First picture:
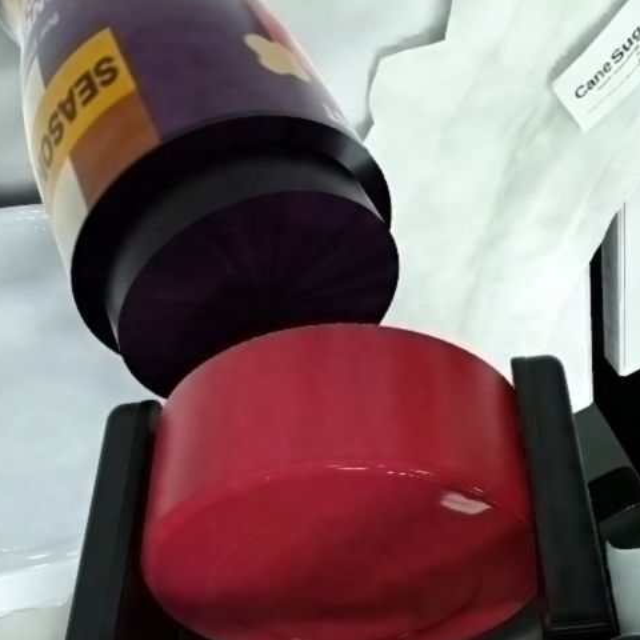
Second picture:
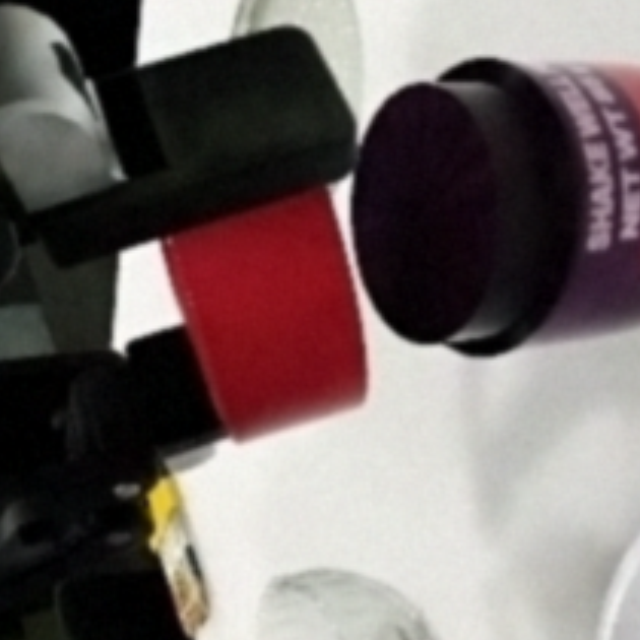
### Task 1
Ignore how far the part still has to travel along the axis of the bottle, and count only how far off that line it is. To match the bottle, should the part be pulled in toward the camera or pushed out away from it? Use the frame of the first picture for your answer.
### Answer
Pulled in
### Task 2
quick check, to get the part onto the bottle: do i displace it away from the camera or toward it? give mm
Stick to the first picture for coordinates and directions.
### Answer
toward the camera, 6.4 mm
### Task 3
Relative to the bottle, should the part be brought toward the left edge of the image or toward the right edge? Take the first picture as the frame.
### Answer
It should be brought toward the left edge.
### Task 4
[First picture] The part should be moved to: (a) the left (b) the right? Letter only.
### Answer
a
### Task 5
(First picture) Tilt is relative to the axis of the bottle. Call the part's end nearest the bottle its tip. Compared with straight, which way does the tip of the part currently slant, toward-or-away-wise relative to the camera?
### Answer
Away from the camera
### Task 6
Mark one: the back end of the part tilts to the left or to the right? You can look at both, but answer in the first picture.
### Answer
left
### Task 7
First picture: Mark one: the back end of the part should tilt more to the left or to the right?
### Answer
right
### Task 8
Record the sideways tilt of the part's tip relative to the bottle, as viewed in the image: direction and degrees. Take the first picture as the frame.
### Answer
Right, 20°
